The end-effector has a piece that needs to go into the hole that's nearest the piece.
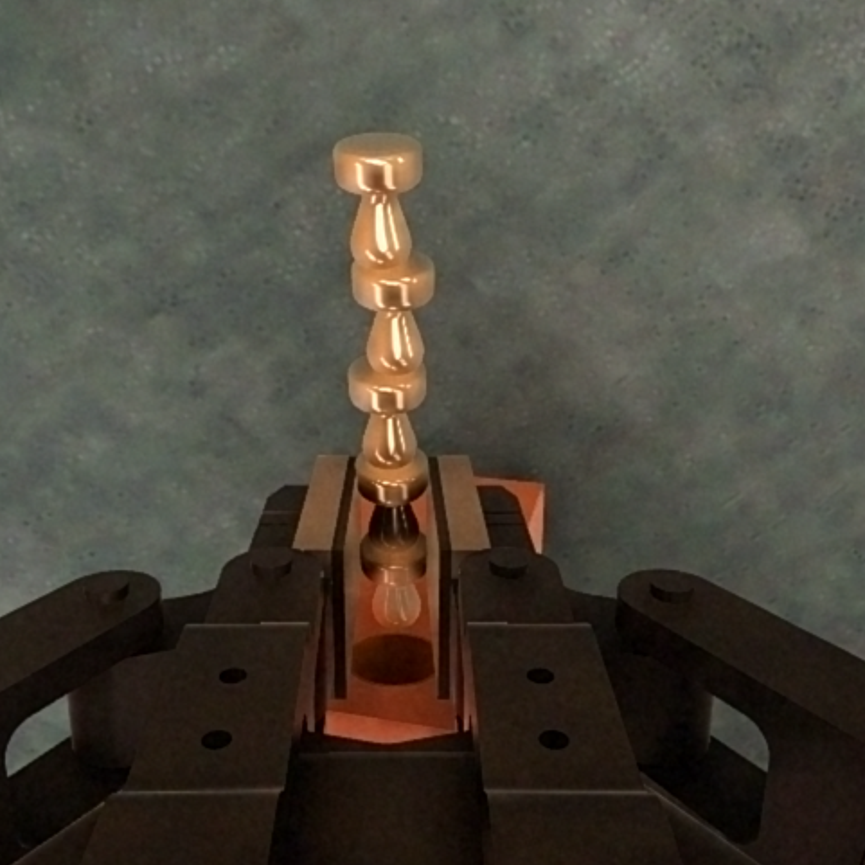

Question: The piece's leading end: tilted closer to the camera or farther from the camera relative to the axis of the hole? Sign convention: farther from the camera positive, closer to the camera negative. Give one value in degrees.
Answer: +14
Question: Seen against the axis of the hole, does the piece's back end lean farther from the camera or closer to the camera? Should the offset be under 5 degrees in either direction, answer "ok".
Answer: Closer
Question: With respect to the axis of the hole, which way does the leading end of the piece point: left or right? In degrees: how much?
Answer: Right, 1 degree
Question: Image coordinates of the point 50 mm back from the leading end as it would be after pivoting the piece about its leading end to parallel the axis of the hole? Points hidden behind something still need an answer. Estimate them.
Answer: [394, 334]
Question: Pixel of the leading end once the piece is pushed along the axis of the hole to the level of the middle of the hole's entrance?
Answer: [397, 647]
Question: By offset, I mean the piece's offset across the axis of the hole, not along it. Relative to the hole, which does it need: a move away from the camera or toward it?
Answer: toward
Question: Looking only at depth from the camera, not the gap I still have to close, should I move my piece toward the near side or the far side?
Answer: Toward the near side.
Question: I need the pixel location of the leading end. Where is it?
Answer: [396, 617]
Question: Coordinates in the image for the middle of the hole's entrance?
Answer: [395, 658]
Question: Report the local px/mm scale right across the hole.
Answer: 5.9
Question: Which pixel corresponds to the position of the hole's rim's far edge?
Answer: [395, 634]
